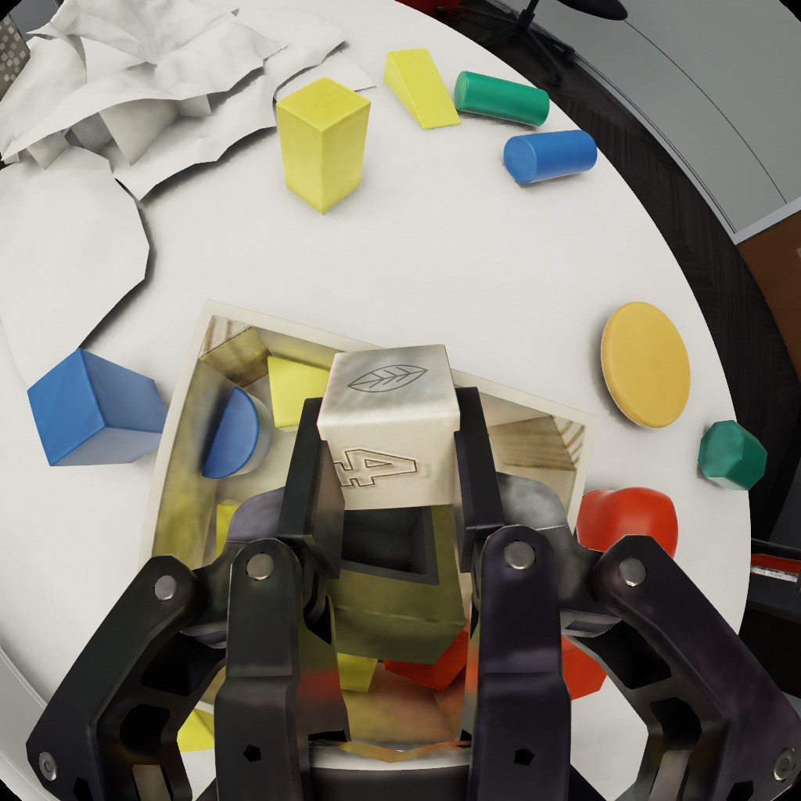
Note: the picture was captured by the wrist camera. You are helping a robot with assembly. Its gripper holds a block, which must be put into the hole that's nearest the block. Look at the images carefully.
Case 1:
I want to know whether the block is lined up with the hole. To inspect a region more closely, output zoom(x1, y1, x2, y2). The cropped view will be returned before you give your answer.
zoom(180, 320, 540, 680)
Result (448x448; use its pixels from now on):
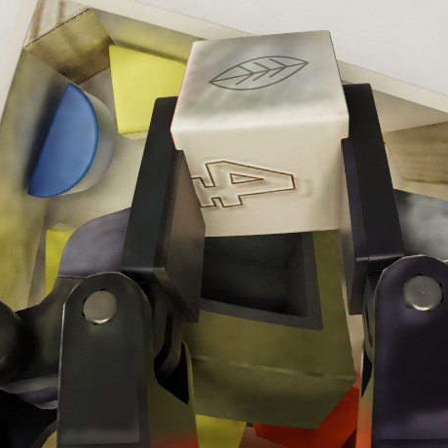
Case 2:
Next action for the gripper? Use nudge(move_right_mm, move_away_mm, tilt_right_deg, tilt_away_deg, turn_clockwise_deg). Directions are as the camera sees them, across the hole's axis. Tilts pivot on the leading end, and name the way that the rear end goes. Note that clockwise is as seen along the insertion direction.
nudge(-0.4, 1.5, 18, 15, 1)
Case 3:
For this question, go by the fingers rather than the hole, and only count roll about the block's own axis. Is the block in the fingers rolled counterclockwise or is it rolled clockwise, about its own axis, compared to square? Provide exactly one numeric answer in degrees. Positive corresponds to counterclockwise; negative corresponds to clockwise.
1
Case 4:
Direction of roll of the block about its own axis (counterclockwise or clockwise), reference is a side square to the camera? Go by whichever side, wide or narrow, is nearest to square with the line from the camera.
clockwise
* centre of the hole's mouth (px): (244, 258)
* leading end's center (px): (272, 183)
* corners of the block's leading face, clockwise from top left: (213, 144), (331, 135), (346, 230), (201, 239)
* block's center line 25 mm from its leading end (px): (261, 91)
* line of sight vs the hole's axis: 47°
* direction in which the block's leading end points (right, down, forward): [0.09, 0.81, 0.58]
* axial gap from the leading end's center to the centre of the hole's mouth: 25.6 mm
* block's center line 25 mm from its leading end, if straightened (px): (307, 84)
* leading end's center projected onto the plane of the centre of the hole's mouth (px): (244, 262)
